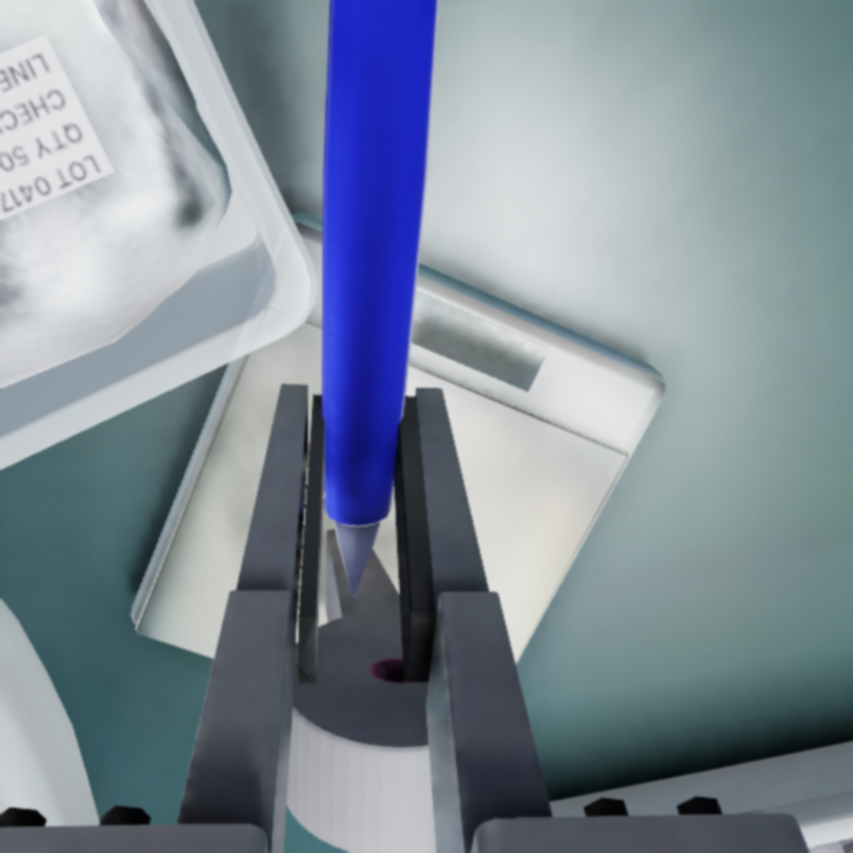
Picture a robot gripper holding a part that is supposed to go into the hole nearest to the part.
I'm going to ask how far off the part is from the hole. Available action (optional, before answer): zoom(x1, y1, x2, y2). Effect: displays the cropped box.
zoom(180, 420, 560, 800)
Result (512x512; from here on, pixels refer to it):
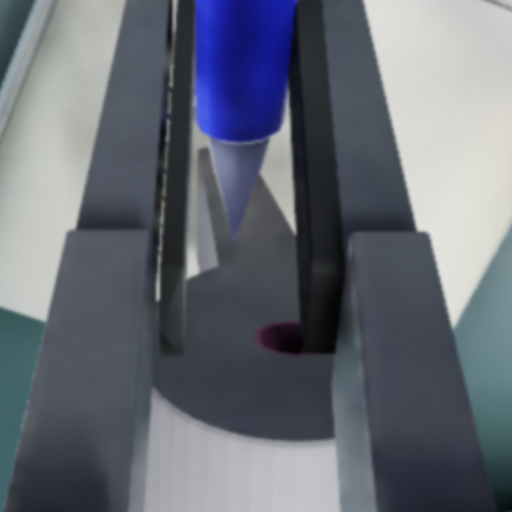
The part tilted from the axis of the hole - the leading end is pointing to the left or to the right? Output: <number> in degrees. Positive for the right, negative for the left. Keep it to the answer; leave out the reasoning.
-1.7
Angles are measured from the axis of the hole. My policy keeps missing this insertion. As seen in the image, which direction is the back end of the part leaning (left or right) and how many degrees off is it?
Right, 1.7 degrees
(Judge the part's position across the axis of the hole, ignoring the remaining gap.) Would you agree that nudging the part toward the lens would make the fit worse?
Yes
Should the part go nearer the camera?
No
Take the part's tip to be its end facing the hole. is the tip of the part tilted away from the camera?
yes
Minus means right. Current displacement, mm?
9.1 mm
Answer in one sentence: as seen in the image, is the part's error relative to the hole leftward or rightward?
Its error is leftward.
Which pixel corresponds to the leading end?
(233, 239)
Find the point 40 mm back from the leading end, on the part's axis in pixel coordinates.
(243, 47)
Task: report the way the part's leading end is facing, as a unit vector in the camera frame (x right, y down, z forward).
[-0.09, 0.68, 0.72]
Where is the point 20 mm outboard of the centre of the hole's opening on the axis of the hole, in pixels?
(298, 220)
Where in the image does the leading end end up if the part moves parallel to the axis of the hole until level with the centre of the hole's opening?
(230, 367)
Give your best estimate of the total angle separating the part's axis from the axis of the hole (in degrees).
27.1°
